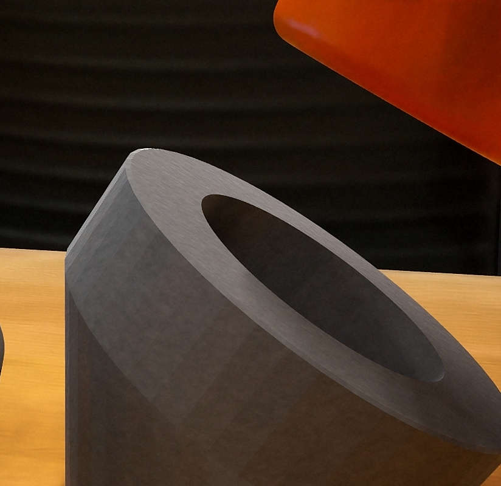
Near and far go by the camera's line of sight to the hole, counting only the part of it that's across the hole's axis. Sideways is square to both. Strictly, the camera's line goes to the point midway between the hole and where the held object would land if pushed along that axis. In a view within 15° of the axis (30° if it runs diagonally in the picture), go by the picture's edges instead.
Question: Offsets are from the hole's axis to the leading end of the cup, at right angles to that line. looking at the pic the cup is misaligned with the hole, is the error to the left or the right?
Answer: to the left
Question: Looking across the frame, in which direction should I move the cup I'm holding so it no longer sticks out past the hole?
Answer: To the right.
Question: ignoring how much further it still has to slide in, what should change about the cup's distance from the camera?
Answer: make it farther
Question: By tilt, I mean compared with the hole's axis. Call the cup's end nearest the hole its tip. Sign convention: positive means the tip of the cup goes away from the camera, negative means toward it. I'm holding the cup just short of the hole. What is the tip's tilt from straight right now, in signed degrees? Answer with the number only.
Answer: -2
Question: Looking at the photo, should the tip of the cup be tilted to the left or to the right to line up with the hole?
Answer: To the left.
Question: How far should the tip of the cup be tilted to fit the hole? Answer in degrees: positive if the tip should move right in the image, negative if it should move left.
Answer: -4°
